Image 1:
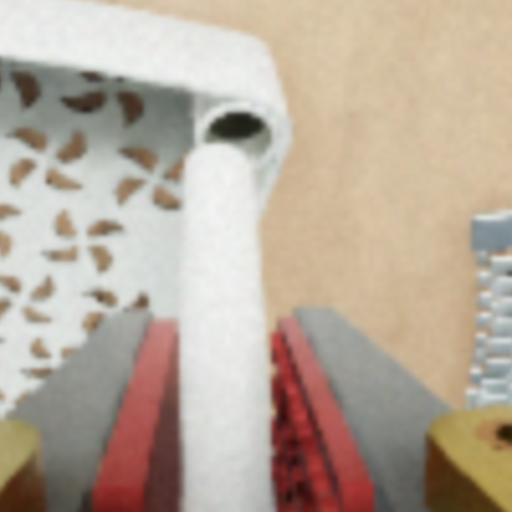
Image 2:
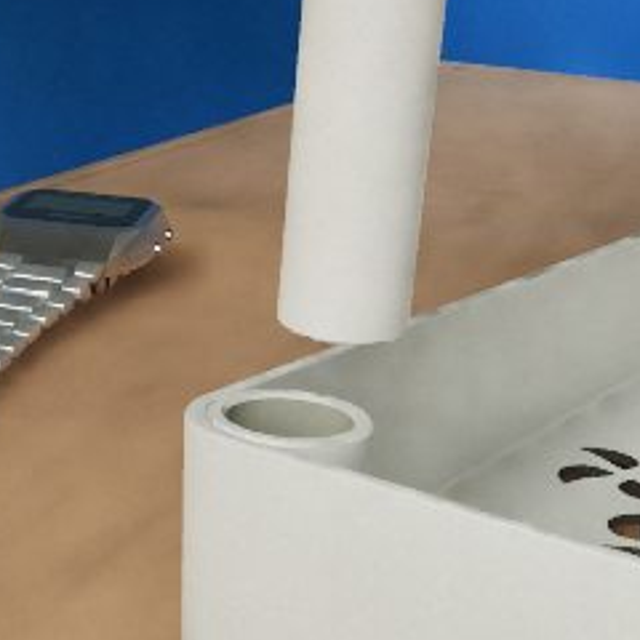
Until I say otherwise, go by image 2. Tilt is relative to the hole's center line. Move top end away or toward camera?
away
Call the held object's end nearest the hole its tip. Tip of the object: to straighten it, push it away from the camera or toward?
Toward
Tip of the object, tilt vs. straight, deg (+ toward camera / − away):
-4°
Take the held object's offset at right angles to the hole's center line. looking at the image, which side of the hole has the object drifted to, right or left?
right
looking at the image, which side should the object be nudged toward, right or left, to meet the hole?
left
